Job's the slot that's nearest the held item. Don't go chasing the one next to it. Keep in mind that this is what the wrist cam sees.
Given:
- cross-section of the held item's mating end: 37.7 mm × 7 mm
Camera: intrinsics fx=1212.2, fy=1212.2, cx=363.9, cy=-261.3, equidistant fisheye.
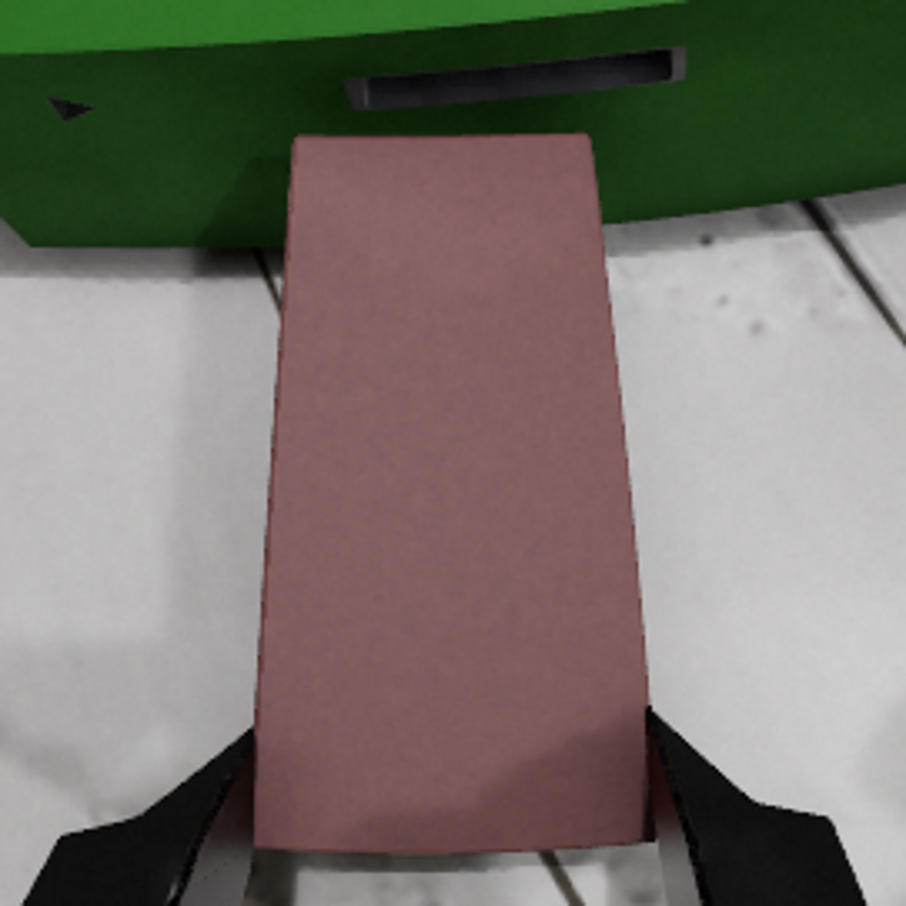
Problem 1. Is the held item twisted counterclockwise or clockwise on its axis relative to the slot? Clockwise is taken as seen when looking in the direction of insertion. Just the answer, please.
Clockwise

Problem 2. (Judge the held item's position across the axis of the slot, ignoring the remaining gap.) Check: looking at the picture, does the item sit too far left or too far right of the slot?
Too far left

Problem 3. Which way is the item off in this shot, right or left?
It's off to the left.

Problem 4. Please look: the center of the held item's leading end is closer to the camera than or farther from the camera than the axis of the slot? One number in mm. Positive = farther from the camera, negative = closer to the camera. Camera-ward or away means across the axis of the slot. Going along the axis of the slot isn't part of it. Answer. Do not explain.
5

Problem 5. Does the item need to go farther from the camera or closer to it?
Closer to the camera, by 5 mm.

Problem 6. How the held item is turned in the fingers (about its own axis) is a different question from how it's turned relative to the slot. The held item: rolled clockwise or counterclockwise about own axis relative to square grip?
Clockwise

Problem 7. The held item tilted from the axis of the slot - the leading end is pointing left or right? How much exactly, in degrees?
0.8 deg left

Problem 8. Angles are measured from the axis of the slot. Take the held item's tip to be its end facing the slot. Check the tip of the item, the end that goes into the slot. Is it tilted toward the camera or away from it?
Toward the camera

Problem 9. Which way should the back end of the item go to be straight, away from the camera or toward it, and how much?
Toward the camera, 4.3 degrees.
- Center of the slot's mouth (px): [516, 81]
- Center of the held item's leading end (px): [441, 144]
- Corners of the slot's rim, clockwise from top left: [355, 79], [672, 48], [672, 80], [367, 109]
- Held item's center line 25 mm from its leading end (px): [446, 339]
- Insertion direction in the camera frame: [0.03, -0.69, 0.73]
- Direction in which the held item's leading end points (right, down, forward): [0.01, -0.74, 0.68]
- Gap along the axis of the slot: 6 mm
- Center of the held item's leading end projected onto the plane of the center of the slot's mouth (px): [440, 104]
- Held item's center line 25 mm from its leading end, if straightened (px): [442, 335]
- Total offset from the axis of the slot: 11 mm
